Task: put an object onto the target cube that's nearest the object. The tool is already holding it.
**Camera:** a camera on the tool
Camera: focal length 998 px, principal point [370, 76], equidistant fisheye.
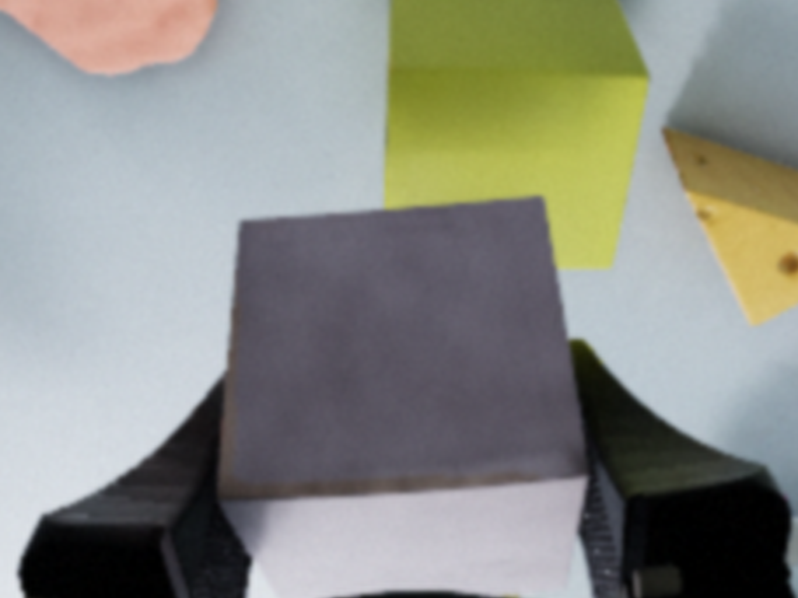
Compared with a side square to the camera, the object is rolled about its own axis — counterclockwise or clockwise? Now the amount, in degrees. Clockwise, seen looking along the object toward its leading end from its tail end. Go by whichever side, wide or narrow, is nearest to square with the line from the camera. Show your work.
Across its leading end, its midline runs from [266, 304] to [540, 283]
Square to the camera, that would run from [264, 300] to [540, 287]
So it's rolled about 3° counterclockwise
Final answer: 3 degrees counterclockwise
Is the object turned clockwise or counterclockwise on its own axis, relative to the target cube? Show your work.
Across its leading end, its midline runs from [266, 304] to [540, 283]
Matched to the target cube, that would run from [263, 295] to [539, 292]
So it's rolled about 7° counterclockwise
Final answer: Counterclockwise
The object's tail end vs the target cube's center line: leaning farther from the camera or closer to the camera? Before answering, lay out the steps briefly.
If it were straight, the object would be seen about 44° from end-on
It's seen about 55° from end-on
Its tail end leans 55 - 44 = 11° farther from the camera, so its leading end points closer to the camera
Final answer: Farther
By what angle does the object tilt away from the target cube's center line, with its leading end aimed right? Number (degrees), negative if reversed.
-1
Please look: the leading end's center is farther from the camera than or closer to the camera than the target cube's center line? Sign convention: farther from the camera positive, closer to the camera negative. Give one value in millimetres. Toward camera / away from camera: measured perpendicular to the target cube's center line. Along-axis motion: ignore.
4.0
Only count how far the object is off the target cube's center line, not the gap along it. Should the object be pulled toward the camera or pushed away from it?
pulled
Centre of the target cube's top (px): [510, 178]
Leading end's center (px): [402, 295]
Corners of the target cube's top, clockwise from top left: [387, 67], [653, 73], [613, 271], [381, 270]
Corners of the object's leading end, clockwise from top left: [238, 218], [544, 193], [536, 355], [288, 373]
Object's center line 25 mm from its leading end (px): [407, 395]
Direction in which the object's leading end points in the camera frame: [-0.02, -0.67, 0.74]
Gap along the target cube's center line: 33.0 mm
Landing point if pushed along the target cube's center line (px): [401, 201]
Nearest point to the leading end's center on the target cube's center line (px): [525, 271]
